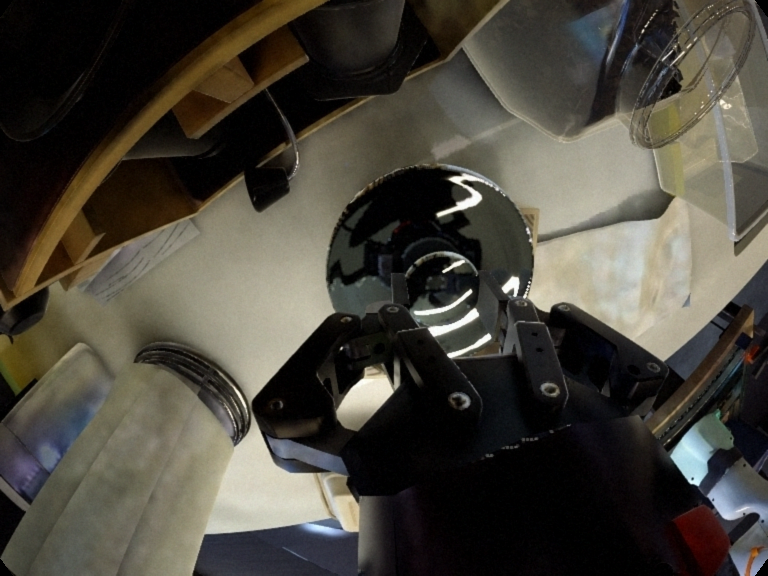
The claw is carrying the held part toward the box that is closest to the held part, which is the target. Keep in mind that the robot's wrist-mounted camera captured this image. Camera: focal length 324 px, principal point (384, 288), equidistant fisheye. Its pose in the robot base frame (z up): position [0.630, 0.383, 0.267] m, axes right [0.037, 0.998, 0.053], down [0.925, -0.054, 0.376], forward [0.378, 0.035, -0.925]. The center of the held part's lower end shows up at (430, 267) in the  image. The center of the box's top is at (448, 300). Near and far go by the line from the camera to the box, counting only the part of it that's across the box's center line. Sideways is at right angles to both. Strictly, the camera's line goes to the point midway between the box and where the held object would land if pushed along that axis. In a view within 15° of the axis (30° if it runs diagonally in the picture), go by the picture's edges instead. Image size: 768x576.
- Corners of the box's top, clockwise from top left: (348, 211), (540, 208), (518, 365), (361, 380)
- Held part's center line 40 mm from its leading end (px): (442, 291)
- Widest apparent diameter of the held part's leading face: 199 px
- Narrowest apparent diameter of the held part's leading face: 189 px
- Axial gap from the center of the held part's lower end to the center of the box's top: 14.5 mm
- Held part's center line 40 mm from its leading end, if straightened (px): (445, 292)
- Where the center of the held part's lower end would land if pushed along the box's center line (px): (426, 260)

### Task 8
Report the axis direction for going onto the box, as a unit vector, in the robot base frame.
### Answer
[0.00, 0.00, -1.00]

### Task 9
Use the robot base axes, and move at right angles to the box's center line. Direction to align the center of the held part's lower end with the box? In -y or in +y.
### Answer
+y

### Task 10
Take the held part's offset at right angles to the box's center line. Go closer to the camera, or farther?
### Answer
Farther.

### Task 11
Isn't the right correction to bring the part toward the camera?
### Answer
No

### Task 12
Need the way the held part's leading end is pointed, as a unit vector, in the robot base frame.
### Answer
[0.02, 0.04, -1.00]
